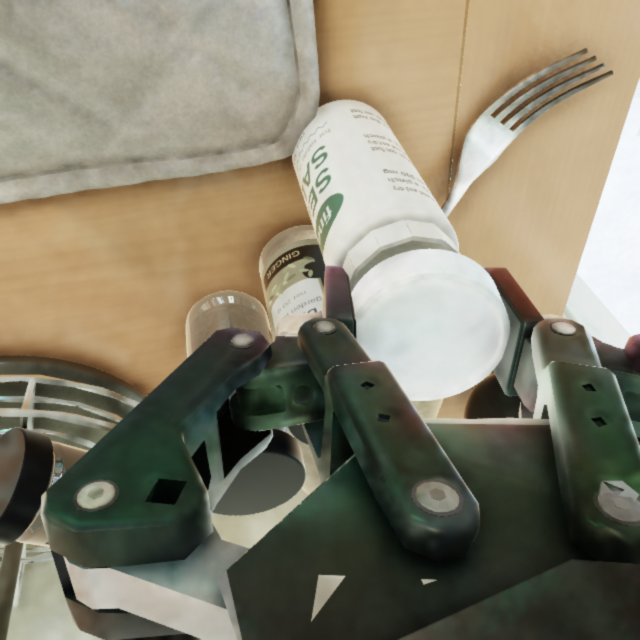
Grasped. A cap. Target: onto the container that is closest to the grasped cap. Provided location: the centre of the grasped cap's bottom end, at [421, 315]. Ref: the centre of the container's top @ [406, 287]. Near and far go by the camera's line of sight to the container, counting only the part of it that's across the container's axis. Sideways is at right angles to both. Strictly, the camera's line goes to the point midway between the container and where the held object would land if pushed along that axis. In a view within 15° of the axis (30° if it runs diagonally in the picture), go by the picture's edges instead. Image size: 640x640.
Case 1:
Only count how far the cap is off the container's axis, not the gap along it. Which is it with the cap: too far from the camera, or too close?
Too close to the camera, 0.7 mm.
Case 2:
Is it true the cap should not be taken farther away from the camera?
No
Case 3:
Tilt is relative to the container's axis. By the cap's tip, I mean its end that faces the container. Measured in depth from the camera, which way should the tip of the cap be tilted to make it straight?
Toward the camera
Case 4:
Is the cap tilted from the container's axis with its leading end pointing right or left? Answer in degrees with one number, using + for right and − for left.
7
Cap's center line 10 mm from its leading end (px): [427, 337]
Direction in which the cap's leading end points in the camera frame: [0.01, -0.58, 0.81]
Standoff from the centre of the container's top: 13.1 mm
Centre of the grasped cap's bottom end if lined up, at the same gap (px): [420, 318]
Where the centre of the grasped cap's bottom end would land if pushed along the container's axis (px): [406, 285]
